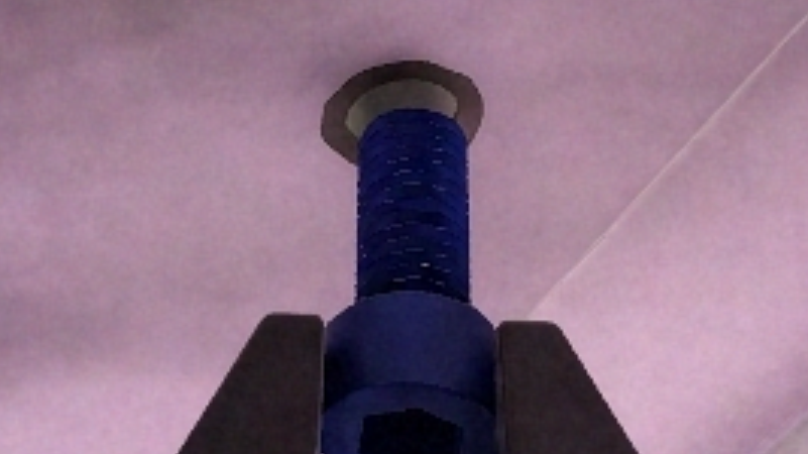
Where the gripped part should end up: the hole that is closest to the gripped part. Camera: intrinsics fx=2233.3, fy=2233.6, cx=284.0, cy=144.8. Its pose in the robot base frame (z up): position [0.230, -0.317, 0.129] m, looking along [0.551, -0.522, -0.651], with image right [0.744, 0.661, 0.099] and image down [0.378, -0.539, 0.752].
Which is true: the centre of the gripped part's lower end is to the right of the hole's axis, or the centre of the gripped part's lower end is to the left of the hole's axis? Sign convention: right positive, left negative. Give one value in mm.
0.5
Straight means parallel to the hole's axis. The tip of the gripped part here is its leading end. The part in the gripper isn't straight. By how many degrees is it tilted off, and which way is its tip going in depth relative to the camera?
5°, tip away from the camera
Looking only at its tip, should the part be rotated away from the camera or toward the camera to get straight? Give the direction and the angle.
Toward the camera, 5°
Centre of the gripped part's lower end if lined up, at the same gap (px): [409, 156]
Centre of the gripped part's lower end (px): [413, 140]
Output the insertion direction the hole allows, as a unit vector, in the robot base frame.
[0.00, 0.00, -1.00]
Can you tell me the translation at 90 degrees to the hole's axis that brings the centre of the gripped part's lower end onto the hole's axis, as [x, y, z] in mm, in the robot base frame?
[1.0, -1.5, 0.0]
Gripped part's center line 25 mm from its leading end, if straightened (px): [462, 414]
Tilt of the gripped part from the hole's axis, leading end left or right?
Right
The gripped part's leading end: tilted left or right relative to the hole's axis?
Right
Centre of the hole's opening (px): [402, 118]
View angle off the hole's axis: 49 degrees
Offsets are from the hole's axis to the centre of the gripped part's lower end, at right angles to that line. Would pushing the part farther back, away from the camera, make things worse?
No
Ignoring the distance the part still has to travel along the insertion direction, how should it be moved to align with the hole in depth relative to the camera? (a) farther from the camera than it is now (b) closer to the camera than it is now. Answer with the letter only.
a
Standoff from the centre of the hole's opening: 3.9 mm
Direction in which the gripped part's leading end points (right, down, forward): [0.06, -0.71, 0.70]
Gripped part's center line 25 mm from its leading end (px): [405, 401]
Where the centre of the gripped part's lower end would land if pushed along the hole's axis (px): [406, 102]
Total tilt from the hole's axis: 10 degrees
